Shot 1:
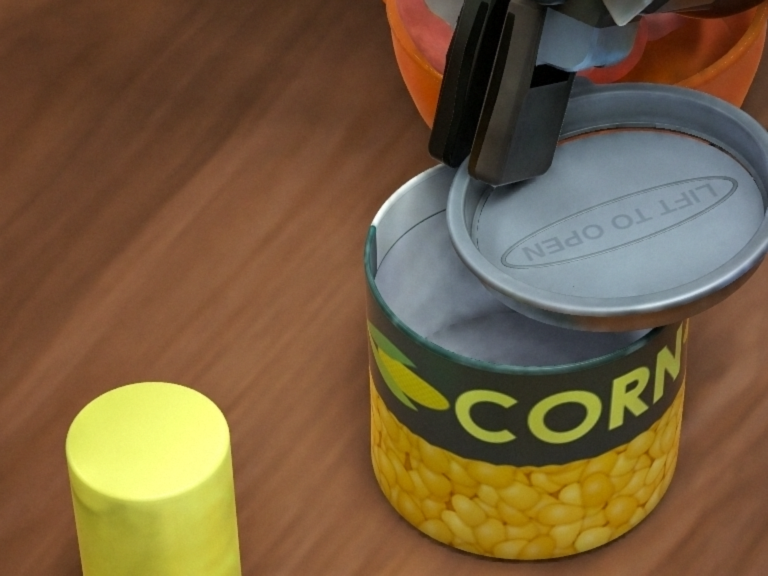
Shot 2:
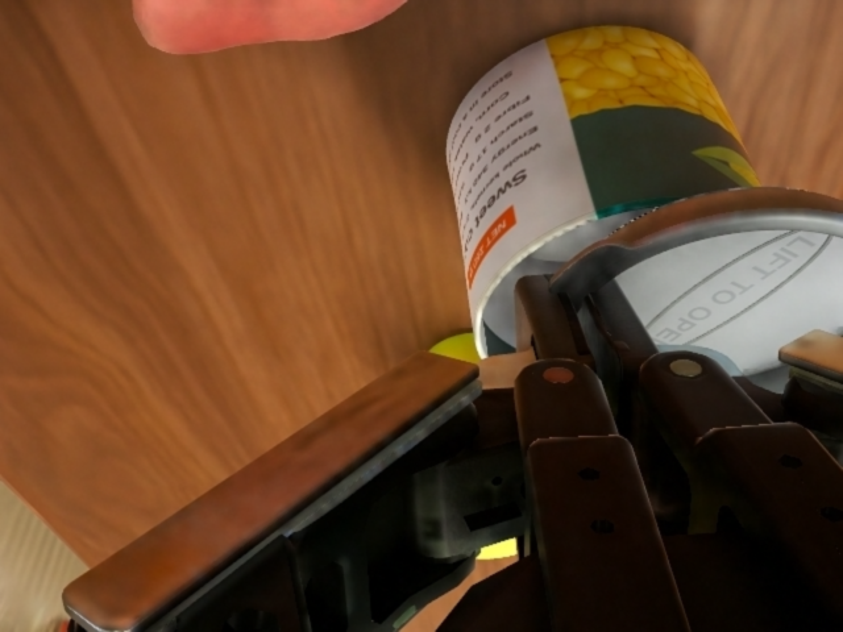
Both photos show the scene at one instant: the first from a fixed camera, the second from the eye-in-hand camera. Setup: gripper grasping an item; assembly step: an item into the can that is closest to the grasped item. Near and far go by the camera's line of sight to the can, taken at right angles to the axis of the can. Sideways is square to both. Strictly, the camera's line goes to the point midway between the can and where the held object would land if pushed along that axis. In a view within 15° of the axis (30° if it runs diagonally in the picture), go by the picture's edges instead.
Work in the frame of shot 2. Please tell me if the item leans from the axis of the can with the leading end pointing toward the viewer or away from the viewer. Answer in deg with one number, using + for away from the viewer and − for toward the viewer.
-1
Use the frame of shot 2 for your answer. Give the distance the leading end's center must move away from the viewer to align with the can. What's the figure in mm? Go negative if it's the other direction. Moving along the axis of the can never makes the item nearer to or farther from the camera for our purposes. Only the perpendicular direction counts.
+6.0
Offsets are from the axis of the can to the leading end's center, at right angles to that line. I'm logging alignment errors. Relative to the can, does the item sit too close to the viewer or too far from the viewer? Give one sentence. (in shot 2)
It sits too close to the viewer.
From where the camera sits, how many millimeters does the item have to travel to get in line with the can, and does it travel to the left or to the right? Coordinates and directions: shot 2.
16.8 mm, to the left
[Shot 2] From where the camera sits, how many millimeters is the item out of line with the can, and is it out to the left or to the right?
16.8 mm, to the right
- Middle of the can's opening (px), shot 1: [528, 254]
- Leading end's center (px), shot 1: [620, 228]
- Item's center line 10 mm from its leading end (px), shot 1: [615, 189]
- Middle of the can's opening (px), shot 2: [634, 317]
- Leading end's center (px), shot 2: [720, 293]
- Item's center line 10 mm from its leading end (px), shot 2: [730, 337]
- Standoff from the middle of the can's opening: 5.3 mm
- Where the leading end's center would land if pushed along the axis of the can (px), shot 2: [712, 273]
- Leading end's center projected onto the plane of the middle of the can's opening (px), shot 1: [619, 248]
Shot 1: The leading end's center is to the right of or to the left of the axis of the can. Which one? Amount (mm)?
Right, 17.7 mm
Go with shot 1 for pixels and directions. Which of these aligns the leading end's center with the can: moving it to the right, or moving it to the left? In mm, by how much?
Left, 17.7 mm
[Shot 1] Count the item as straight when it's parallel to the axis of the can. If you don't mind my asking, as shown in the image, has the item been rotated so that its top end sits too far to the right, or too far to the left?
Its top end sits 7° too far to the left.
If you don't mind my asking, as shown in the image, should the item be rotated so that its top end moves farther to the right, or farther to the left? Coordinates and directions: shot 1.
Its top end should move 7° farther to the right.
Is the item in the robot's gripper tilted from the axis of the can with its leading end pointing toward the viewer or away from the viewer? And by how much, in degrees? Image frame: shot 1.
Toward, 1°
